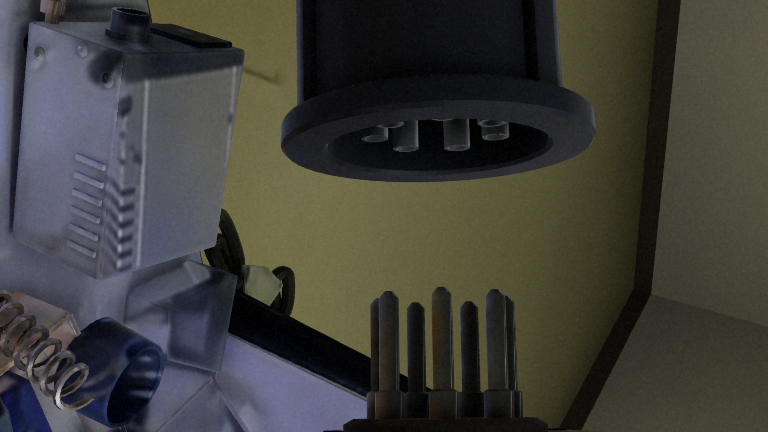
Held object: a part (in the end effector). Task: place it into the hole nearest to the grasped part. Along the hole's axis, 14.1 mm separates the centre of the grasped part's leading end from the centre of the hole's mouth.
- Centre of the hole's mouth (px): (437, 149)
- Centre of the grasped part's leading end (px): (441, 295)
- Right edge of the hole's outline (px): (548, 145)
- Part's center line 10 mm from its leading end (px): (444, 404)
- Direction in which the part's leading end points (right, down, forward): [-0.01, -0.98, 0.20]
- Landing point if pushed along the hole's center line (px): (437, 149)
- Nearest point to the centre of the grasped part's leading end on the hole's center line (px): (442, 295)

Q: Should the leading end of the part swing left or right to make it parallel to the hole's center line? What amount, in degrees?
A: Left, 1°

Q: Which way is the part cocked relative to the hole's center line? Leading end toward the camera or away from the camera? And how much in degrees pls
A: Away, 2°

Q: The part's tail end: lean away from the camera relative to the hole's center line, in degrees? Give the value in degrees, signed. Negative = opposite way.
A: -2
